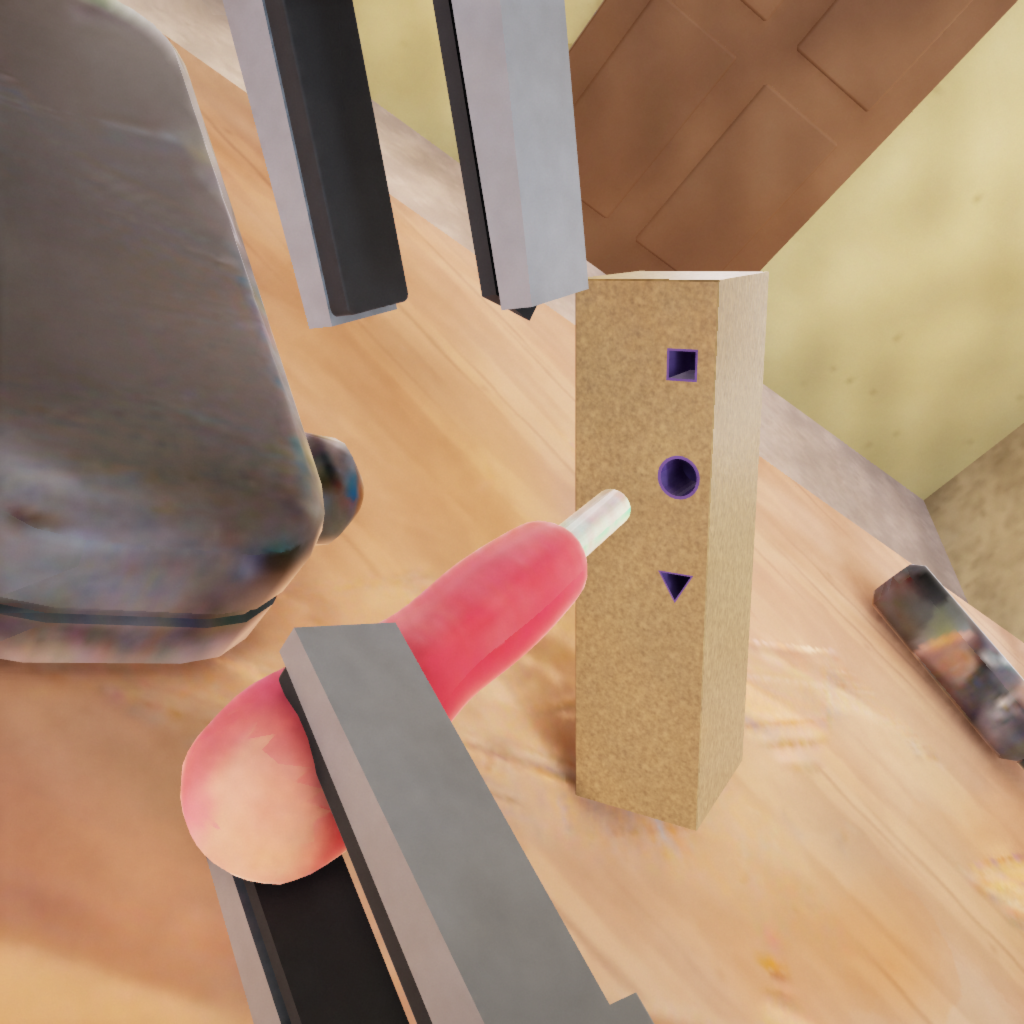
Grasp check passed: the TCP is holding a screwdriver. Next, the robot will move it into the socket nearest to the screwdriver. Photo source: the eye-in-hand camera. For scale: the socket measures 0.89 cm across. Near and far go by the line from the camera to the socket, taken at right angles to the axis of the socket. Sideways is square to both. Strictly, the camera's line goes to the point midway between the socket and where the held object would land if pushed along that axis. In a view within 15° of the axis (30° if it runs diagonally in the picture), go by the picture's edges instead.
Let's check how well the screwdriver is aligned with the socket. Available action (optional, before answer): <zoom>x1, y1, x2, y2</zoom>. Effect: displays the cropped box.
<zoom>540, 360, 780, 600</zoom>
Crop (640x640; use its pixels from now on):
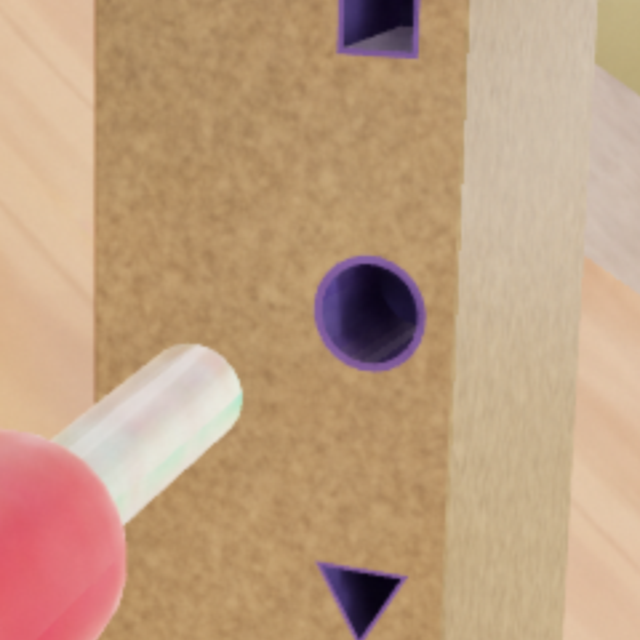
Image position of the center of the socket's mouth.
(369, 314)
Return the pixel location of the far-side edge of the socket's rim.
(329, 338)
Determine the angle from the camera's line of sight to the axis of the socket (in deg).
24.5
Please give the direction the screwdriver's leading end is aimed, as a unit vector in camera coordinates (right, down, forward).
[0.44, -0.29, 0.85]
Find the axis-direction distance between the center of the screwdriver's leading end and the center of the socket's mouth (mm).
34.7
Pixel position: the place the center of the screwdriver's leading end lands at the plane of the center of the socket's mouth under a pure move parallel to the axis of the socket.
(358, 292)
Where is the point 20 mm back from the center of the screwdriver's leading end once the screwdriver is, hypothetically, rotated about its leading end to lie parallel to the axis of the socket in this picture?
(76, 463)
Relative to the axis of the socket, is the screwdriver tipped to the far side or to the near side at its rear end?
near side
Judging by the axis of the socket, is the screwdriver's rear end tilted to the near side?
yes
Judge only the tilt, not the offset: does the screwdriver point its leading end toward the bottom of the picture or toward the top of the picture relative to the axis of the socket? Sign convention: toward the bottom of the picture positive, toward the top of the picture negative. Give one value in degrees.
-3.8
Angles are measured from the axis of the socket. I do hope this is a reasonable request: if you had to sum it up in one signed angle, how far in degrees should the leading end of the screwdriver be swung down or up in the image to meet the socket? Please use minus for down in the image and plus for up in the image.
-3.8°
